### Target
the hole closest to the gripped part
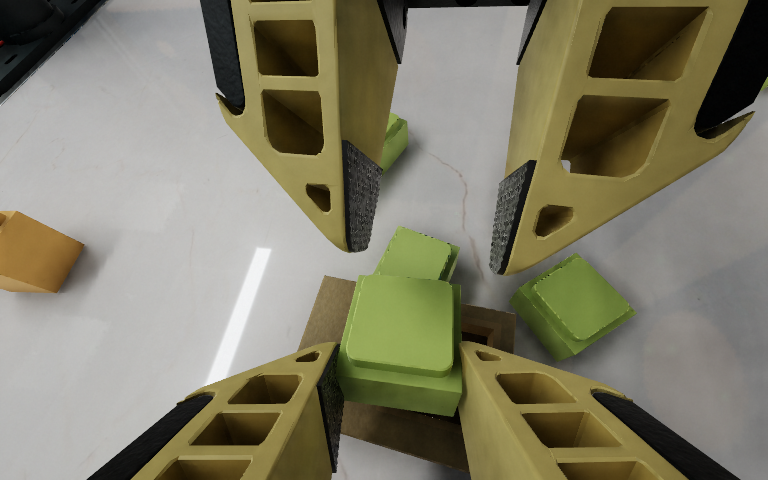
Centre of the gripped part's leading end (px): (402, 355)
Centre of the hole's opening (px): (441, 365)
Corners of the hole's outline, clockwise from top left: (405, 310), (494, 329), (484, 432), (384, 403)
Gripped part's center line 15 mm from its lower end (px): (402, 332)
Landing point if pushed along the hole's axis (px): (404, 360)
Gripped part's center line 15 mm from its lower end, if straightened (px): (399, 346)
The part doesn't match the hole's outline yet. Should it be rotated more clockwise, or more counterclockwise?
It should be rotated more clockwise.
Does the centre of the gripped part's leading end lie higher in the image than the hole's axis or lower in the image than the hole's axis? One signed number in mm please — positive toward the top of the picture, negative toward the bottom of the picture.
+1.8
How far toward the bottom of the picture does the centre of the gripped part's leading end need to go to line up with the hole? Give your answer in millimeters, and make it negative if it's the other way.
+1.8
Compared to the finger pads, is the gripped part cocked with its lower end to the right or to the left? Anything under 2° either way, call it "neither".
neither
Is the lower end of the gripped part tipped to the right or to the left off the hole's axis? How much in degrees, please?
4° left
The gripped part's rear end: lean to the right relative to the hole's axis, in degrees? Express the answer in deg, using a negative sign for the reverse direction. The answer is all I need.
+4
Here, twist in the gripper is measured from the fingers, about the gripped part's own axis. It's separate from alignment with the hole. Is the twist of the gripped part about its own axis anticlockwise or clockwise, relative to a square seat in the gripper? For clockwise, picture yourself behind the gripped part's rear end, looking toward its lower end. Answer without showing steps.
Clockwise
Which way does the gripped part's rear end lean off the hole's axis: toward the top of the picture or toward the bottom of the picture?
Up
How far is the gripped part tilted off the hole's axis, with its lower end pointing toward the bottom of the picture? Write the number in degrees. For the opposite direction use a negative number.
+16
